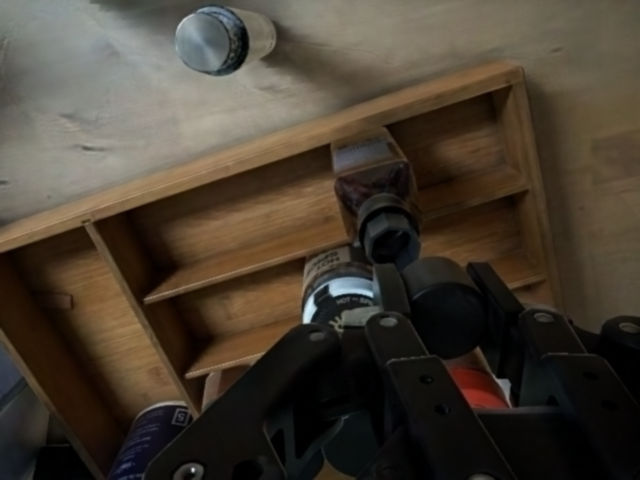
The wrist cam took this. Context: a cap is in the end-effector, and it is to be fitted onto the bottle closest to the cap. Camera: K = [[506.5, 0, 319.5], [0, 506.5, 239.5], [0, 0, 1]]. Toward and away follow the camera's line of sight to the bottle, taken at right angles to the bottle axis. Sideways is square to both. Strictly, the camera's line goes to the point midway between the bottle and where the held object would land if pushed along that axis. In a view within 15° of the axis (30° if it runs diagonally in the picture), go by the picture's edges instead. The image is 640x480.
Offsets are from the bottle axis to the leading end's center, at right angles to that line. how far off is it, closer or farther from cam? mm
farther, 3.2 mm
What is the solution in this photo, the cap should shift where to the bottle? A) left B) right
A
